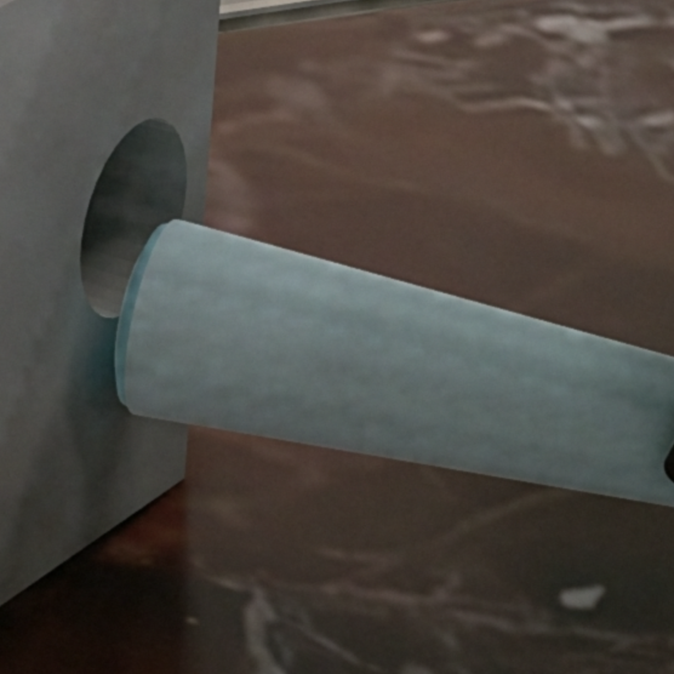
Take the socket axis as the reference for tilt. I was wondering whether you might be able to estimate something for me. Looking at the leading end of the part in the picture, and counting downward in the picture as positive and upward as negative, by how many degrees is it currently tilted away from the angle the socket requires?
+4°
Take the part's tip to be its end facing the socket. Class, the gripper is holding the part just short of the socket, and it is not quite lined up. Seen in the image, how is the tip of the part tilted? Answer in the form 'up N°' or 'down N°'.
down 4°
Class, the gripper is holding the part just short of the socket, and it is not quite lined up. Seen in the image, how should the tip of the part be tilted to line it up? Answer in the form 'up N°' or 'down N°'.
up 4°
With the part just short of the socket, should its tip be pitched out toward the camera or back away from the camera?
Back away from the camera
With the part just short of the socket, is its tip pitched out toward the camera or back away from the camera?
Out toward the camera
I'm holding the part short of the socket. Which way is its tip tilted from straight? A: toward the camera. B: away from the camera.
A
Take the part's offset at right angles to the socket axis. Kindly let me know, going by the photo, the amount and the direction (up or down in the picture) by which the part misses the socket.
Down, 12.5 mm
